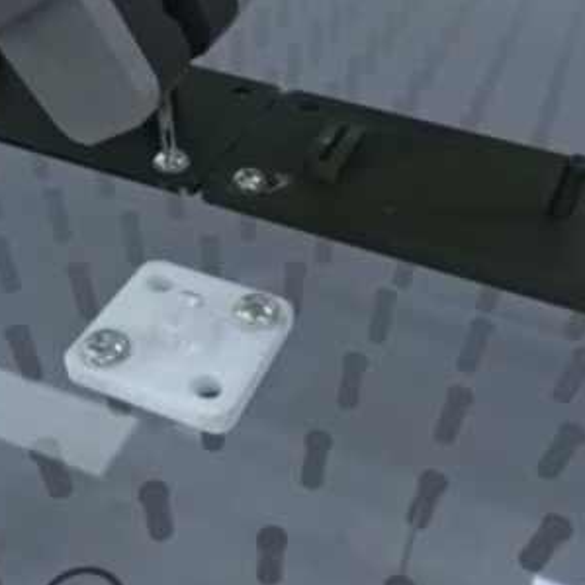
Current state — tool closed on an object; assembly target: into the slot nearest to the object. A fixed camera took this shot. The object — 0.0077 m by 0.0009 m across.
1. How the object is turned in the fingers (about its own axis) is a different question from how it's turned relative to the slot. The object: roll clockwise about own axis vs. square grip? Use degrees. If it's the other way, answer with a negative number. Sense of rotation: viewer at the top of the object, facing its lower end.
-20
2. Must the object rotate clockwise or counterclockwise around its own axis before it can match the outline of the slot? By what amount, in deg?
Clockwise, 20 deg
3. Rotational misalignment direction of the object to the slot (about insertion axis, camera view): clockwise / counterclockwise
counterclockwise
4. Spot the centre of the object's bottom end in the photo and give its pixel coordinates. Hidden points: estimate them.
[172, 165]
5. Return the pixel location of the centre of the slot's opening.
[182, 310]
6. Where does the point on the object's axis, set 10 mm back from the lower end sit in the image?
[165, 114]
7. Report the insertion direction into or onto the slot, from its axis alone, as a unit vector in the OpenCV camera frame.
[-0.05, 0.63, 0.78]
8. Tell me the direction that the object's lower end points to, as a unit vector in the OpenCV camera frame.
[-0.03, 0.56, 0.83]
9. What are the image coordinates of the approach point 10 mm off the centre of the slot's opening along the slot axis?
[179, 274]
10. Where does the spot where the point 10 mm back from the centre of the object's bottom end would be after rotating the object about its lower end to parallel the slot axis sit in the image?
[167, 111]
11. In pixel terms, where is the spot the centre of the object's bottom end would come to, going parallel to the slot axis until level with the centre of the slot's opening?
[185, 309]
